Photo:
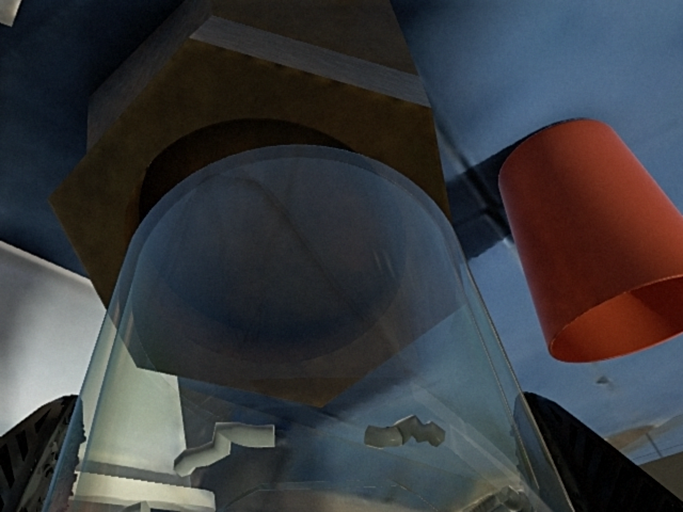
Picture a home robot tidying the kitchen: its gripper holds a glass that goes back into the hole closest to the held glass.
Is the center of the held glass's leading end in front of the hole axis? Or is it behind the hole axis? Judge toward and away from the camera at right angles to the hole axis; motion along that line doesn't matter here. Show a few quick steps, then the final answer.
Leading end at [297, 309], hole at [265, 254]
Gap along the axis ≈ 39.9 mm
Pushed straight in, it lands at [308, 223]
Its miss has a component of 37.8 px toward the viewer
Scale that way ≈ 3.18 px/mm
Offset = 37.8 / 3.18 = 11.9 mm
Final answer: in front

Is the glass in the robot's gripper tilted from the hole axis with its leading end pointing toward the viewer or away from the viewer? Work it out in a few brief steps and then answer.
Leading end at [297, 309]
30 mm back along its center line: [304, 405]
If it were straight, that would be at [286, 410]
The difference has a component of 6.4 px toward the viewer
At about 4.28 px/mm, that's 6.4 / 4.28 = 1.5 mm
Its rear end leans asin(1.5 / 30) = 3° that way, so its leading end points away from the viewer
Final answer: away

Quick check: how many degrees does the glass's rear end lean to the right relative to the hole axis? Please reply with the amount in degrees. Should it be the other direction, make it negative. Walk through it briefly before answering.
Leading end at [297, 309]
30 mm back along its center line: [304, 405]
If it were straight, that would be at [286, 410]
The difference has a component of 16.7 px to the right
At about 5.77 px/mm, that's 16.7 / 5.77 = 2.9 mm
Its rear end leans asin(2.9 / 30) = 6° that way, so its leading end points to the left
Final answer: 6

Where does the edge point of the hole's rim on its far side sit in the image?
[249, 361]

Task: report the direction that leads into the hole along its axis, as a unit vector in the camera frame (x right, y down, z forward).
[0.01, -0.51, 0.86]

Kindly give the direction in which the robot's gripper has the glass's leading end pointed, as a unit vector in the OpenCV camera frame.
[-0.10, -0.48, 0.87]
